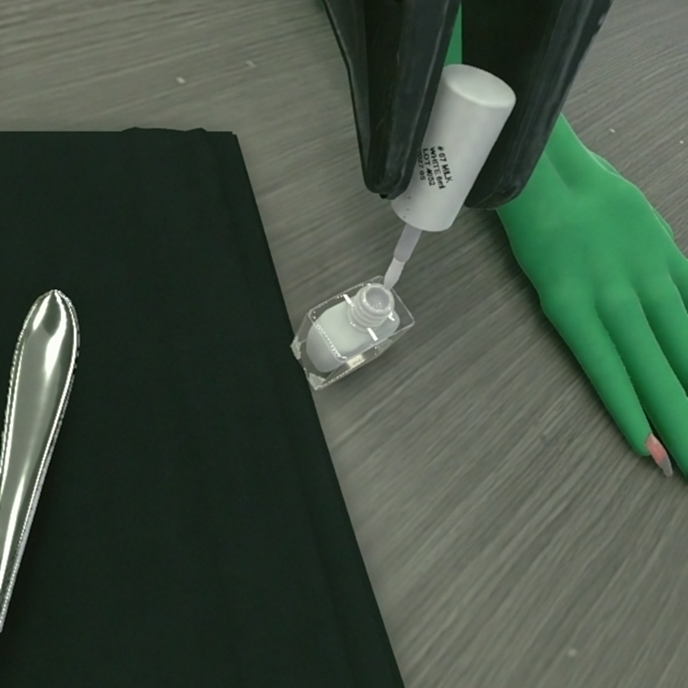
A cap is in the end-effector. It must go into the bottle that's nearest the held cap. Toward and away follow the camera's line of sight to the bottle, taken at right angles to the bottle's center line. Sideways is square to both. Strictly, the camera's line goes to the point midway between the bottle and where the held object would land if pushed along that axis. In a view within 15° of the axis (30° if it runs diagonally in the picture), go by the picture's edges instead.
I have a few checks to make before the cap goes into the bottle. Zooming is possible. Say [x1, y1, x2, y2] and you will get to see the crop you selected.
[320, 220, 470, 370]
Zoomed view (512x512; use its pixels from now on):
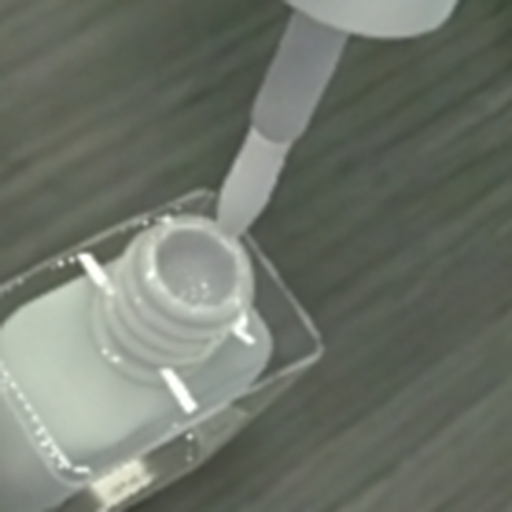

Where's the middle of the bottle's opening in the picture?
[198, 266]

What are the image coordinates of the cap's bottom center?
[228, 229]

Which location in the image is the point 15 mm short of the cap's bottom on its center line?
[290, 93]

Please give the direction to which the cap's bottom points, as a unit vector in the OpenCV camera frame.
[-0.25, 0.60, 0.76]

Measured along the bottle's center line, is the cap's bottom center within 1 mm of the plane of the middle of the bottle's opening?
No

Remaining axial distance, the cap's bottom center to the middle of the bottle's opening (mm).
6.5 mm

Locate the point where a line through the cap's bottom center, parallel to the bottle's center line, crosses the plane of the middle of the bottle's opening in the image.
[200, 265]

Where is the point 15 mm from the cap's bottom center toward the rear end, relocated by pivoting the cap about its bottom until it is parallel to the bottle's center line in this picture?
[303, 135]

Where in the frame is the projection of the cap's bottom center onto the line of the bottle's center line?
[226, 230]

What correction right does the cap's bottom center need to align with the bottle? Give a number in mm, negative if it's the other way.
-0.1

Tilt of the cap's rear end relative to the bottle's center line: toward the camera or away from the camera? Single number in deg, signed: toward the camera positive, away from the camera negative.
-11

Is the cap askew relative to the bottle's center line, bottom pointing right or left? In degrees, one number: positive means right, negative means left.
10

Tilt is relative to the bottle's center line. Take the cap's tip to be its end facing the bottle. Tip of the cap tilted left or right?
Right

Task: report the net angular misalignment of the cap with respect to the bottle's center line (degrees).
15°
